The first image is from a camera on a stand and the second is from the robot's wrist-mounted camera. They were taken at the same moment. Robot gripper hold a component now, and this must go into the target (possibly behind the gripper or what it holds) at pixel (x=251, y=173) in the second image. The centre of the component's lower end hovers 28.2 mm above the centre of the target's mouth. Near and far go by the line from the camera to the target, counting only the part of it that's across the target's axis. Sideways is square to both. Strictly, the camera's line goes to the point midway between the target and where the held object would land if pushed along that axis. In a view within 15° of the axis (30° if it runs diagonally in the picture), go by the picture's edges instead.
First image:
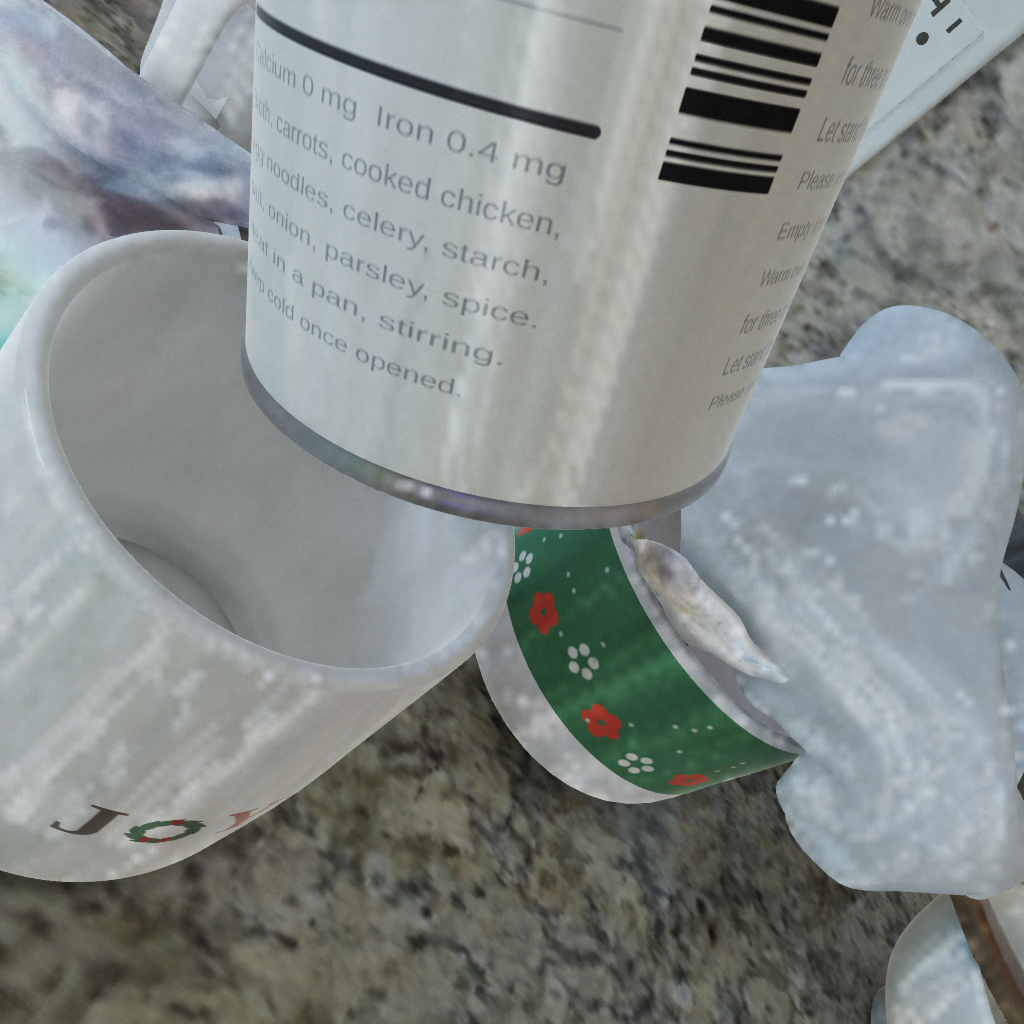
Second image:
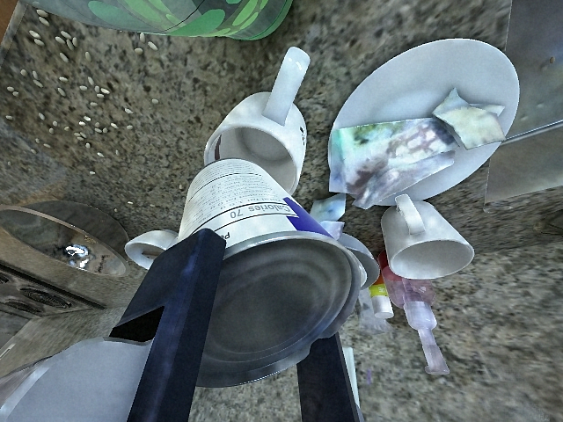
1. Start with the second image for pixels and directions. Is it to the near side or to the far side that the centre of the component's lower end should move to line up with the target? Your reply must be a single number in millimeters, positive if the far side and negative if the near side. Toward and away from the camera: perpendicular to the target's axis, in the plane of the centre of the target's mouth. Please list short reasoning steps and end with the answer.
The second image: leading end at [235, 201], target at [251, 173]
The first image: leading end at [493, 381], target at [318, 437]
Let g be the gap along the axis, d the offset away from the second image's camera, and s the offset to the right in the second image
s ≈ -2.0 mm
In the second image it looks 27.9 mm out along the axis: 0.58 g + 0.82 d + 0.01 s = 27.9
In the first image it looks 13.5 mm across the axis (right is positive): 0.88 d - 0.48 s = 13.5
Solving: g = 28.0 mm, d = 14.2 mm
So: -14.2
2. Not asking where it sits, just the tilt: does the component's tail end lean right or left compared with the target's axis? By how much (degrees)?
Right, 16°
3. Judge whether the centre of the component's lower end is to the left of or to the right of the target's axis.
Left
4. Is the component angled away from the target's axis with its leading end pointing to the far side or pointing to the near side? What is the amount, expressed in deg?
Far side, 26°
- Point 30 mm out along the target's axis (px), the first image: [425, 323]
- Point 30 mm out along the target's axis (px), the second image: [242, 192]
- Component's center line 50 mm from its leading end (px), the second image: [245, 232]
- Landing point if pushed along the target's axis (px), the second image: [243, 183]
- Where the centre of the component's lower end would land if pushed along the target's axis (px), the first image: [390, 476]
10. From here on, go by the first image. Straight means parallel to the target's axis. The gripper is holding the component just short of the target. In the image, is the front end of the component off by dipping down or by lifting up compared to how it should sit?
down
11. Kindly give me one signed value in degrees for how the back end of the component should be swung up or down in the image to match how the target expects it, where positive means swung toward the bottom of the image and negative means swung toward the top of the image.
+31°
